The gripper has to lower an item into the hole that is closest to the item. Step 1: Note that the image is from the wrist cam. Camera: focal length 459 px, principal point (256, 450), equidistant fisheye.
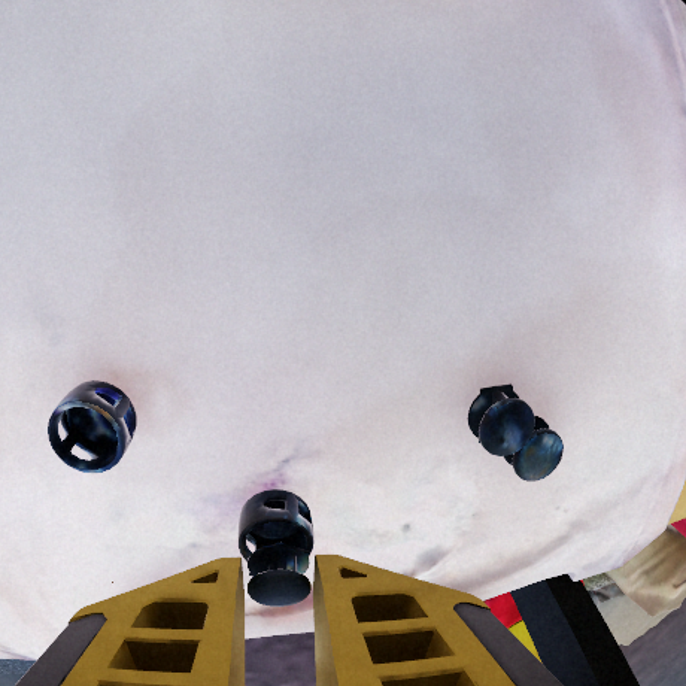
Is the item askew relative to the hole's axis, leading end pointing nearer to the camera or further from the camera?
Nearer
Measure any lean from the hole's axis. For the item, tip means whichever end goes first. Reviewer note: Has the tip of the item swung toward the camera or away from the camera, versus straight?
The tip has swung 11.5° toward the camera.
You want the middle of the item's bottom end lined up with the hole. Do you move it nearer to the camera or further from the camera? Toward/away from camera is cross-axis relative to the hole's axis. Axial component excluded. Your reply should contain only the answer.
Nearer
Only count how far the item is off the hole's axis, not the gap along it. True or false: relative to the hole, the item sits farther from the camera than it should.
True
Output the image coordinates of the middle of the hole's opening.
(276, 546)
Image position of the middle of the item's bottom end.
(278, 561)
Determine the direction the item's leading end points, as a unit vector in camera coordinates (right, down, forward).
[0.01, -0.67, 0.74]
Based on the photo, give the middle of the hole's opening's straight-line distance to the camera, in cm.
9.8 cm
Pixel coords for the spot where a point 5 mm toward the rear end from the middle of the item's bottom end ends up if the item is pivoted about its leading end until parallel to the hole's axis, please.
(278, 578)
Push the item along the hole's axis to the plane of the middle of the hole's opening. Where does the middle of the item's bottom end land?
(278, 555)
